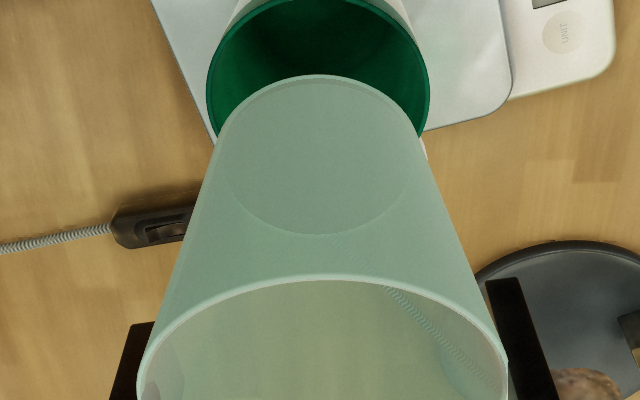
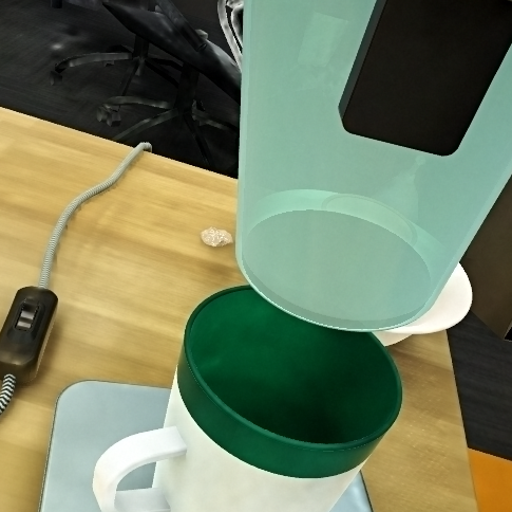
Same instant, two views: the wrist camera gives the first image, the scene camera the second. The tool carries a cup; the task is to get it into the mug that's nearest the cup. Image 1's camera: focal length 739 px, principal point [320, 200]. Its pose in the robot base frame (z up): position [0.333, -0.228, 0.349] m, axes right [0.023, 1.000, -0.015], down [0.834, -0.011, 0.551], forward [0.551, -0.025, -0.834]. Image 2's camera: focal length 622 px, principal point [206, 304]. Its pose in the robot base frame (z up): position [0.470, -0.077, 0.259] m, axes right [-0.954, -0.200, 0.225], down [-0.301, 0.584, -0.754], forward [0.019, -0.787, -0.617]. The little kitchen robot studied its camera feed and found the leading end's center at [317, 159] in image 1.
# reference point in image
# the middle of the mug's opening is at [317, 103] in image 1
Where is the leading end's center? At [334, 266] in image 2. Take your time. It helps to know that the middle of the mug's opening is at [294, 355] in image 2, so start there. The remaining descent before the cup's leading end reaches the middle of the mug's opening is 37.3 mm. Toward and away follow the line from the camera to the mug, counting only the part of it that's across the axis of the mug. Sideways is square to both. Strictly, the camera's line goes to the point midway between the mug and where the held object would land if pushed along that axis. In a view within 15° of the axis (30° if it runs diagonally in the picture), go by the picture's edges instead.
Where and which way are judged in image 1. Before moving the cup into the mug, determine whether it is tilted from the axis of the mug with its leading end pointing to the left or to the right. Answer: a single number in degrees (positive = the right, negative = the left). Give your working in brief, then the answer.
Leading end at [317, 159]
50 mm back along its center line: [320, 287]
If it were straight, that would be at [314, 268]
The difference has a component of 7.7 px to the right
At about 4.25 px/mm, that's 7.7 / 4.25 = 1.8 mm
Its tail end leans asin(1.8 / 50) = 2° that way, so its leading end points to the left
Answer: -2
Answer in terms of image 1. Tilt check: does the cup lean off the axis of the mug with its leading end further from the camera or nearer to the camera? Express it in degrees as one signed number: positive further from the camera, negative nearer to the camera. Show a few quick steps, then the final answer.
Leading end at [317, 159]
50 mm back along its center line: [320, 287]
If it were straight, that would be at [314, 268]
The difference has a component of 20.2 px further from the camera
At about 3.29 px/mm, that's 20.2 / 3.29 = 6.1 mm
Its tail end leans asin(6.1 / 50) = 7° that way, so its leading end points nearer to the camera
Answer: -7
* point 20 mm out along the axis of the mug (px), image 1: [316, 131]
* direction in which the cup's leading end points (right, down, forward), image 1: [-0.02, -0.65, 0.76]
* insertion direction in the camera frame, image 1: [0.01, -0.55, 0.83]
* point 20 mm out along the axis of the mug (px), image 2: [314, 309]
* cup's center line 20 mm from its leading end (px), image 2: [351, 207]
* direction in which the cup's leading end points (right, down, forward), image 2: [-0.10, 0.77, 0.63]
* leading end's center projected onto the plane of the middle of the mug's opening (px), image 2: [294, 356]
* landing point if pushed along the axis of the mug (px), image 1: [319, 102]
